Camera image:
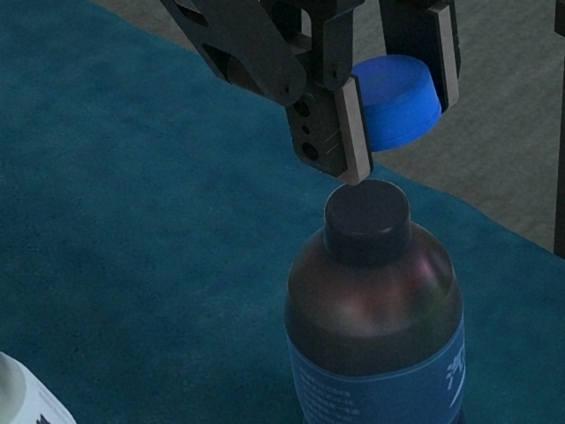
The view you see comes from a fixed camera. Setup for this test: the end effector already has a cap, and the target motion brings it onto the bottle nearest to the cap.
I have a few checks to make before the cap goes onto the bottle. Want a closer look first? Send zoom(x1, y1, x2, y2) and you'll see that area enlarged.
zoom(230, 30, 500, 300)
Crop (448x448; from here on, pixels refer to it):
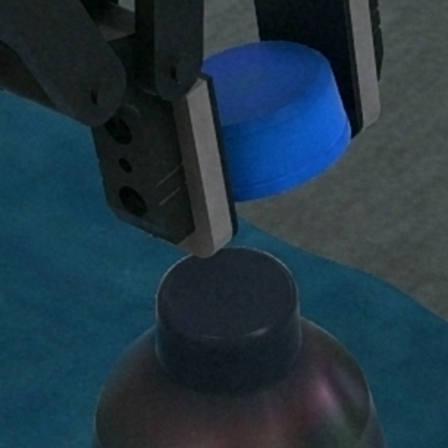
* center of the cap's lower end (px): (258, 152)
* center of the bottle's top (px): (226, 290)
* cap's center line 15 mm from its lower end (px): (237, 82)
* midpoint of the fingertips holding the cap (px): (251, 146)
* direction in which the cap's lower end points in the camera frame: [0.28, 0.82, 0.50]
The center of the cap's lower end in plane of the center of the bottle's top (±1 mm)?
no
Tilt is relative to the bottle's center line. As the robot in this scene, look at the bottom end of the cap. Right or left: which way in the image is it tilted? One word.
right
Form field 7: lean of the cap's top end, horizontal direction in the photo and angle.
Left, 12.4°
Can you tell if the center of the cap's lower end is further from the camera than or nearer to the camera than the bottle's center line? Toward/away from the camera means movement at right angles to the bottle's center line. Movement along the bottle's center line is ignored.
nearer
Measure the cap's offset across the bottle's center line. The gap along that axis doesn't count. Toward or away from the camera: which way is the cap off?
Toward the camera
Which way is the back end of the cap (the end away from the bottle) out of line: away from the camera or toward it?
Away from the camera
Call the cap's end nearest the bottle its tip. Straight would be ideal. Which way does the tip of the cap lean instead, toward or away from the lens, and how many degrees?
Toward the lens, 12.3°
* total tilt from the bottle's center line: 17.3°
